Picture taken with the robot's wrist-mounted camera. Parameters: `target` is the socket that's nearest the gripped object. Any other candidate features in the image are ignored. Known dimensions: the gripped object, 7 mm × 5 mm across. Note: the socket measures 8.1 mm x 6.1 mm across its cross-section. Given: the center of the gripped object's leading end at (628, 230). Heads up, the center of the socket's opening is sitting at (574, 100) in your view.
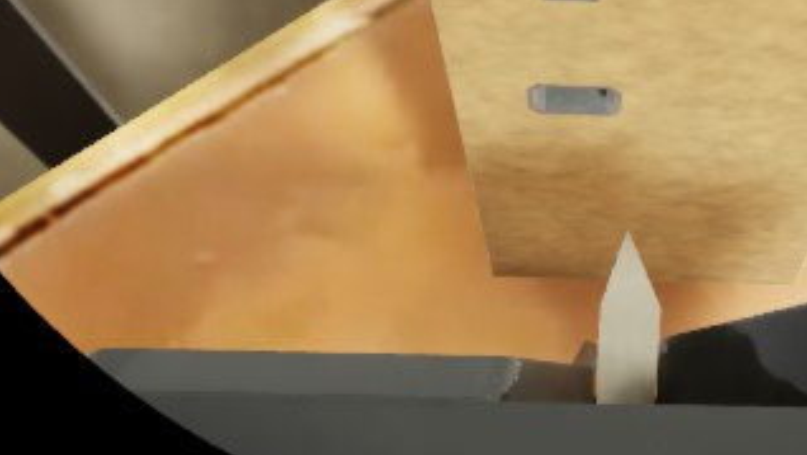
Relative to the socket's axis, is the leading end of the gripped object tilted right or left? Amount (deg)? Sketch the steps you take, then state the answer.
Leading end at (628, 230)
10 mm back along its center line: (625, 327)
If it were straight, that would be at (624, 327)
The difference has a component of 0.8 px right
At about 10.24 px/mm, that's 0.8 / 10.24 = 0.1 mm
Its back end leans asin(0.1 / 10) = 1° that way, so its leading end points left
Final answer: left, 1°
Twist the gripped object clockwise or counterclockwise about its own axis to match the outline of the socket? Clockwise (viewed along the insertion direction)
counterclockwise
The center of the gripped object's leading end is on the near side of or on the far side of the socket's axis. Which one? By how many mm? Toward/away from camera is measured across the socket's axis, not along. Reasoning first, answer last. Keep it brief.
Leading end at (628, 230), socket at (574, 100)
Gap along the axis ≈ 12.7 mm
Pushed straight in, it lands at (631, 114)
Its miss has a component of 11.8 px to the far side
Scale that way ≈ 3.99 px/mm
Offset = 11.8 / 3.99 = 3.0 mm
Final answer: far side, 3.0 mm
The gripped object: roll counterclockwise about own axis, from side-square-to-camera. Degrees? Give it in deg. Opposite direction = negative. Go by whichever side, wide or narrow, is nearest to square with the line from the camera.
-9
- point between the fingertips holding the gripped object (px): (624, 425)
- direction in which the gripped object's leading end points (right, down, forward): [0.00, -0.94, 0.35]
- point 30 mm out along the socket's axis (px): (560, 392)
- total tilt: 0°
